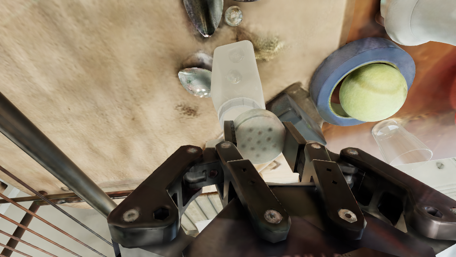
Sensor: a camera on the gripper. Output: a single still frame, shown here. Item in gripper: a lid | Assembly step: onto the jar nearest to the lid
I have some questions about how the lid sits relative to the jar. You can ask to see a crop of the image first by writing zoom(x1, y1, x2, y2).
zoom(170, 60, 300, 190)
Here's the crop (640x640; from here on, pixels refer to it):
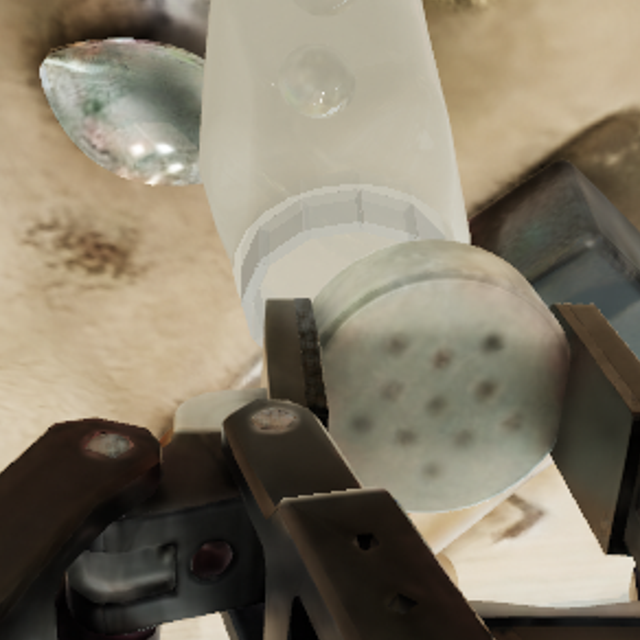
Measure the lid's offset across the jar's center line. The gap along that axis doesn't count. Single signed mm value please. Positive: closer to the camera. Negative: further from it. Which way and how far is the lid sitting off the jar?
-3.6
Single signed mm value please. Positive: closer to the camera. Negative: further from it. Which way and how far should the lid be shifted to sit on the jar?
3.6
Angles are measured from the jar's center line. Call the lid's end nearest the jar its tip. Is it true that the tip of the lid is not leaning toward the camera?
Yes
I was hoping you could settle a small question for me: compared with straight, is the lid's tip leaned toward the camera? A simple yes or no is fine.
No
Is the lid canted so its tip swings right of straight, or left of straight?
Left
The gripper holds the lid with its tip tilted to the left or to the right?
The tip is tilted to the left.
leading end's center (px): [419, 356]
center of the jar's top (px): [349, 306]
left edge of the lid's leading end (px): [292, 376]
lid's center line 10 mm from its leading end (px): [431, 383]
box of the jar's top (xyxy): [242, 222, 455, 379]
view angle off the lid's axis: 27°
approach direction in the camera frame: [-0.02, -0.70, 0.71]
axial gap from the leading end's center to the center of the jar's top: 9.8 mm
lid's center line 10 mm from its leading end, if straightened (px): [426, 403]
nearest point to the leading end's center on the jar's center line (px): [353, 348]
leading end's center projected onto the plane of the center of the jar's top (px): [413, 313]
